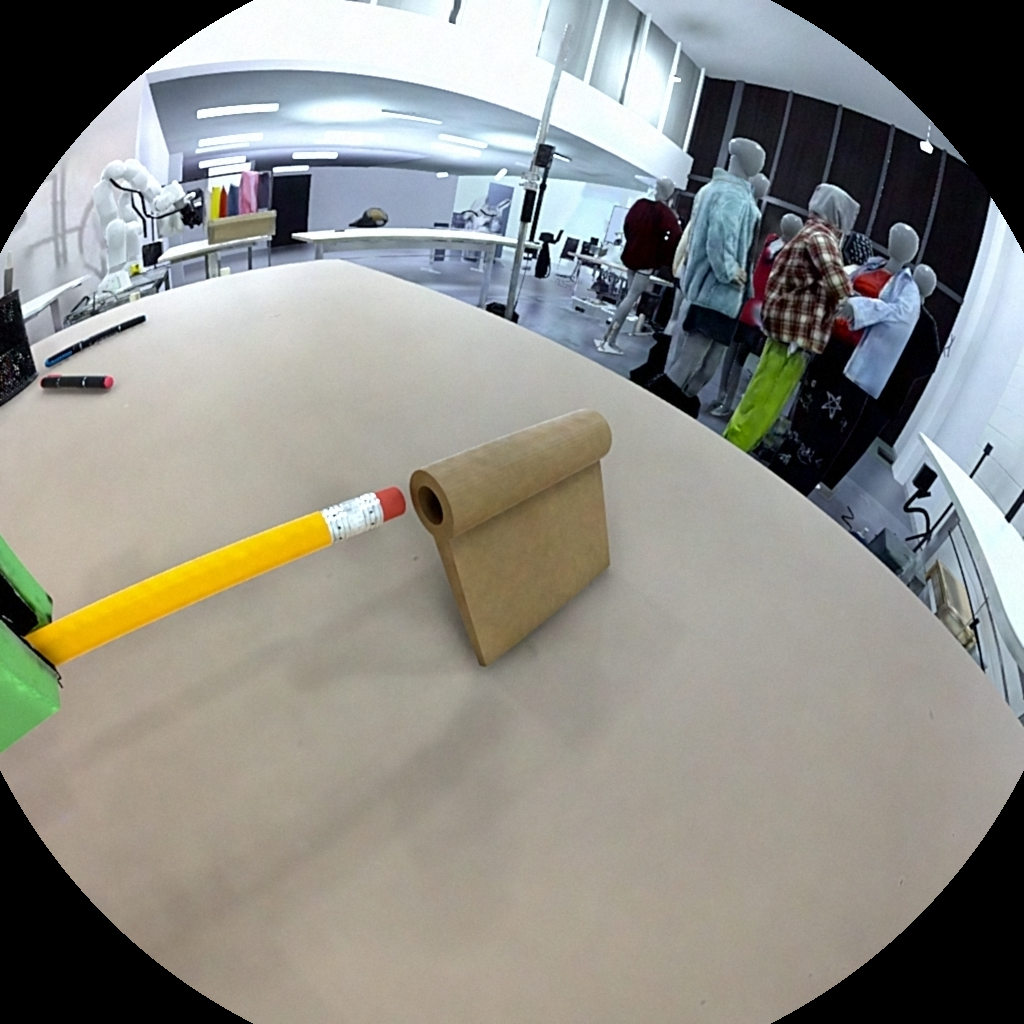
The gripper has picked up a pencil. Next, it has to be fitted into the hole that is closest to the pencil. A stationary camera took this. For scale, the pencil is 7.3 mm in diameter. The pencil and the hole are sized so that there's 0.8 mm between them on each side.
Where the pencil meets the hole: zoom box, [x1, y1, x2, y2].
[290, 380, 510, 600]
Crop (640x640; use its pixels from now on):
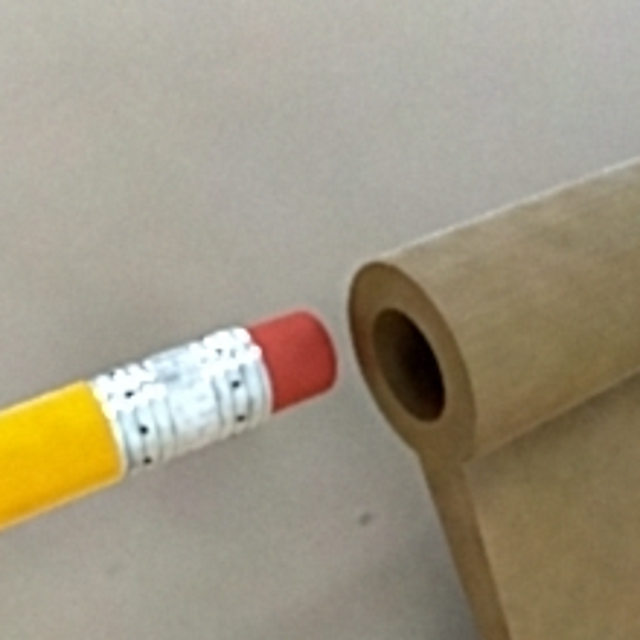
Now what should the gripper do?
Tilt the pencil's back end 3° toward the bottom of the picture and 4° away from the viewer, pivoting on its leading end. Shift the pencil 4 mm toward the bottom of the picture and 8 mm toward the viewer. Then guide it straight in.
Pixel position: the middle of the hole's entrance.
[407, 365]
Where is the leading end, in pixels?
[317, 349]
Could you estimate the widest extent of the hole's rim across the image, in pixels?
125 px
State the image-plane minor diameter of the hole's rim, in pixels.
56 px
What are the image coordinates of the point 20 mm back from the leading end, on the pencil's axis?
[78, 439]
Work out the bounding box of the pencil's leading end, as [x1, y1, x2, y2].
[294, 307, 341, 390]
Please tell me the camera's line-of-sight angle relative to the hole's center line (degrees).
63°
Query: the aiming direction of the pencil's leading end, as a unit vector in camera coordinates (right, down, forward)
[0.68, -0.32, 0.66]
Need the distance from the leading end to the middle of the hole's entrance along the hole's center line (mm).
2 mm
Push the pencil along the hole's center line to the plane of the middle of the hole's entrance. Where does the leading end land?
[344, 337]
